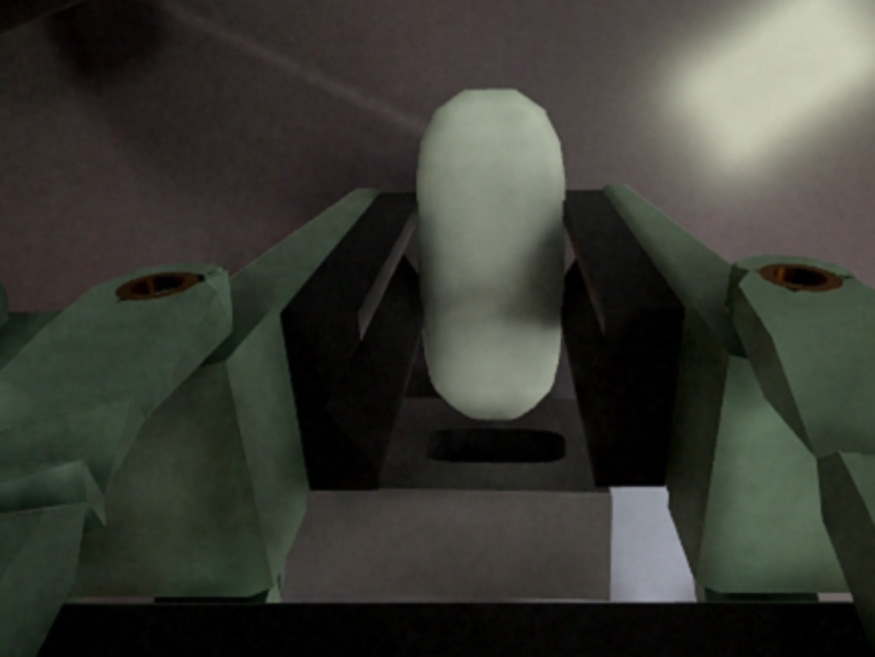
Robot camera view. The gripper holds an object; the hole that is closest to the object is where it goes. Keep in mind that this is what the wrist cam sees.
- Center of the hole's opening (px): [494, 444]
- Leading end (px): [493, 415]
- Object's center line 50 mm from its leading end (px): [490, 141]
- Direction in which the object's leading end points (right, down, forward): [0.01, 0.96, 0.28]
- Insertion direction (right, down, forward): [0.02, 0.98, 0.18]
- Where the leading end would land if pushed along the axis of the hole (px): [493, 432]

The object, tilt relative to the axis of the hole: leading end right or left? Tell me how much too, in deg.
0°

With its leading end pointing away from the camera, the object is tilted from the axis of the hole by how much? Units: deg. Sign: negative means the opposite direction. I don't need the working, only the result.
6

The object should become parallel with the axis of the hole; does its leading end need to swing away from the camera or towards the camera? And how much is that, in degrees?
Towards, 6°

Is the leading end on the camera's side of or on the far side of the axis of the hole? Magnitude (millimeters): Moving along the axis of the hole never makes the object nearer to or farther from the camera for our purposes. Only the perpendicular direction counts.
Far side, 5.2 mm
